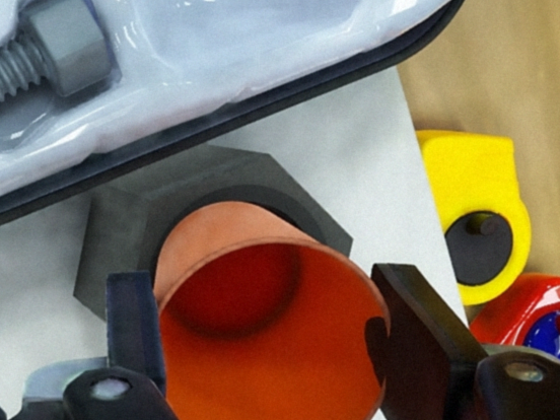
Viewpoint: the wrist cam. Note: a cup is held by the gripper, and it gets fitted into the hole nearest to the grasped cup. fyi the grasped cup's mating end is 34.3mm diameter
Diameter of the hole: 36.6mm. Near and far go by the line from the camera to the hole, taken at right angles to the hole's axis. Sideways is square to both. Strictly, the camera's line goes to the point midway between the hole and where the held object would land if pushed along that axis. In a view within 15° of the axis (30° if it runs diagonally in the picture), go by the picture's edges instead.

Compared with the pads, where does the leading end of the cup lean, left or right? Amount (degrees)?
1 deg right
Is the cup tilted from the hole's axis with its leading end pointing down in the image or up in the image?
up
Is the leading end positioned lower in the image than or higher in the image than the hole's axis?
higher
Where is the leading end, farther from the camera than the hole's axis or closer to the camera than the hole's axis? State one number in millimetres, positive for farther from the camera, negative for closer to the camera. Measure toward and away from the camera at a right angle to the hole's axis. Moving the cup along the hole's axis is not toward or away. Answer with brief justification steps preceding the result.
Leading end at [227, 270], hole at [241, 284]
Gap along the axis ≈ 6.8 mm
Pushed straight in, it lands at [215, 264]
Its miss has a component of 32.1 px closer to the camera
Scale that way ≈ 4.17 px/mm
Offset = 32.1 / 4.17 = 7.7 mm
Answer: -7.7
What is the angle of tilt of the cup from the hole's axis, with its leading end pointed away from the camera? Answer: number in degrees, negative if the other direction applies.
12
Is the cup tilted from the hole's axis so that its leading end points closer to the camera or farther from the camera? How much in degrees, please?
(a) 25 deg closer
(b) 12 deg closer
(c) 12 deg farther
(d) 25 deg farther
c
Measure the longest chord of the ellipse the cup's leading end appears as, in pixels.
145
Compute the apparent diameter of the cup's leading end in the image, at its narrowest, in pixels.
135
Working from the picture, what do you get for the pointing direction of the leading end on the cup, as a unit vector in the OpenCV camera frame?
[-0.04, -0.29, 0.96]
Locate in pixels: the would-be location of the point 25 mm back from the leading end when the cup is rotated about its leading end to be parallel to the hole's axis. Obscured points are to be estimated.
[281, 293]
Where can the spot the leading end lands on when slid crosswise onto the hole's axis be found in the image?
[254, 290]
